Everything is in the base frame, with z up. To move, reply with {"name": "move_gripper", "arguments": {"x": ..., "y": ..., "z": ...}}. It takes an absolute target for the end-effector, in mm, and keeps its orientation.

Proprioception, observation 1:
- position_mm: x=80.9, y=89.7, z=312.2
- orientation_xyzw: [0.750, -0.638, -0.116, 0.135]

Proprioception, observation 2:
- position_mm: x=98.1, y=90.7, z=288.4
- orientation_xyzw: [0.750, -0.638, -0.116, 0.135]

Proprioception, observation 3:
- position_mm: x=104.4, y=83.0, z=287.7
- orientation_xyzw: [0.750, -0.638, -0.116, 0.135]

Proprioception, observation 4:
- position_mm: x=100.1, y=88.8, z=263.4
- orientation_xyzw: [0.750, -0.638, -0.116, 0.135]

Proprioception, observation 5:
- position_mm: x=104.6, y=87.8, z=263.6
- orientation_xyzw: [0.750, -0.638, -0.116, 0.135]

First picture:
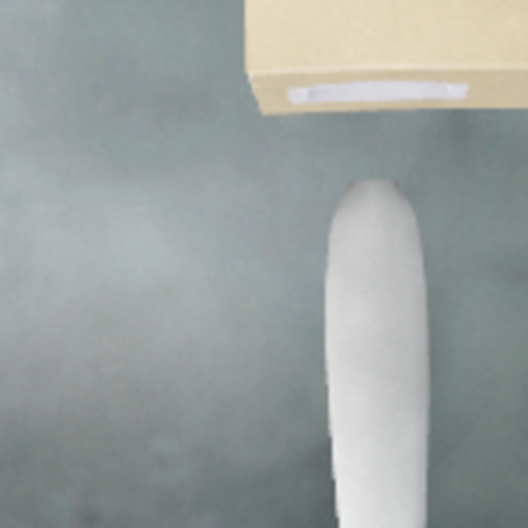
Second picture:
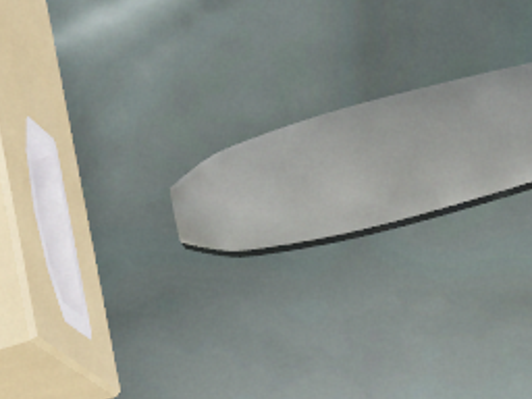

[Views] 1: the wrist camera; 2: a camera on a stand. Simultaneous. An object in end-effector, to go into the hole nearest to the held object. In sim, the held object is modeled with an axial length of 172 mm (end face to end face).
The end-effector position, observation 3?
x=104.4, y=83.0, z=287.7
